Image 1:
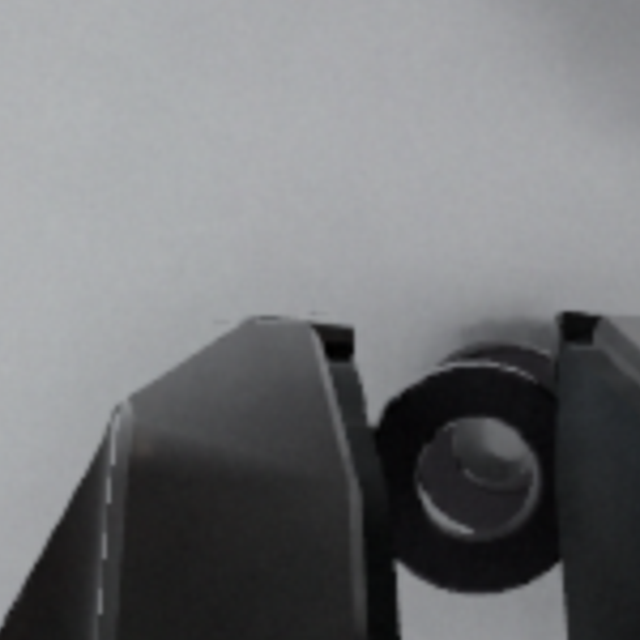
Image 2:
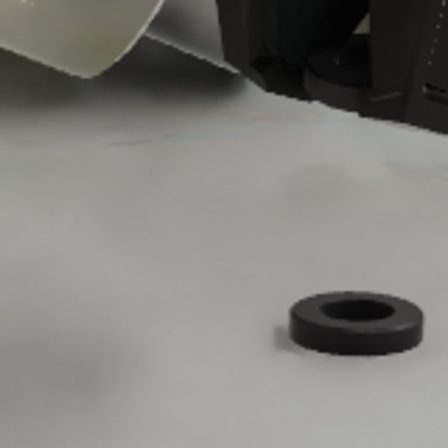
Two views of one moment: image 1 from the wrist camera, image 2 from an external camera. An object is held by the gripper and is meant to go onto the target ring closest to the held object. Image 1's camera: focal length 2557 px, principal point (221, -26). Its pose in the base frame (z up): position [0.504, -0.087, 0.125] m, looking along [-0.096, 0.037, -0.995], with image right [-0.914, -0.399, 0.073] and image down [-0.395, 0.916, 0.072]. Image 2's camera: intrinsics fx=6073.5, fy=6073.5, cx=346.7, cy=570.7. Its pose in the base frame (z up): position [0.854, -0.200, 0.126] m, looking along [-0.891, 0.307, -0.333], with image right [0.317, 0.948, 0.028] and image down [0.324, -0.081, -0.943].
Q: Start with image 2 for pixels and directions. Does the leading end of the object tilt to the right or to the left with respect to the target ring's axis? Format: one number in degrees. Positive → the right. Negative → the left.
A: 2
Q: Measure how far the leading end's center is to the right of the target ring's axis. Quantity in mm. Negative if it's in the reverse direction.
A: 0.7
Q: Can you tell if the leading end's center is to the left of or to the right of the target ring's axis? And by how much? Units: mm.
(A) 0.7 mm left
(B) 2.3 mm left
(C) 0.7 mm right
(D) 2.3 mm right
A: C
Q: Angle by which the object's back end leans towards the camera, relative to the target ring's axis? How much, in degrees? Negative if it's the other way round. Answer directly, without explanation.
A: 8
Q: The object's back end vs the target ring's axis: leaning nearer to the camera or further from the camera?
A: nearer
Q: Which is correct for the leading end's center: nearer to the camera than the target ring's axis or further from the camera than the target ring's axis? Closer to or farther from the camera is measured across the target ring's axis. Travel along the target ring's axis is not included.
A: nearer
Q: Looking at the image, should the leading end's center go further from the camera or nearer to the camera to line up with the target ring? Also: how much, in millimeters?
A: 5.7 mm further
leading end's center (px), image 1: (473, 473)
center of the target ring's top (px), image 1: (506, 442)
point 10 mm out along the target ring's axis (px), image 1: (546, 498)
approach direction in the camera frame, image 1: [-0.07, -0.07, 0.99]
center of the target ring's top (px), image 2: (356, 309)
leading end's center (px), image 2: (374, 87)
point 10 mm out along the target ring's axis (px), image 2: (360, 172)
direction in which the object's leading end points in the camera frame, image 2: [0.01, 0.88, 0.47]
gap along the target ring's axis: 17.6 mm
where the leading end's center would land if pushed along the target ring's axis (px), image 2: (366, 334)
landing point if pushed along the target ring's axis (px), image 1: (412, 377)
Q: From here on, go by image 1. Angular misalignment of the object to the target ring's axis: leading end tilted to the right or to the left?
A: right
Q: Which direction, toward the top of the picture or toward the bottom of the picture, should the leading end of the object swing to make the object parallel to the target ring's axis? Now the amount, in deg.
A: 7 degrees up
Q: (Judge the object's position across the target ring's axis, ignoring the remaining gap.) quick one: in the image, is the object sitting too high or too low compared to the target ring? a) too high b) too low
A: a
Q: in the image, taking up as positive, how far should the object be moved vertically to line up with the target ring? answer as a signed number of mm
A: -3.3 mm
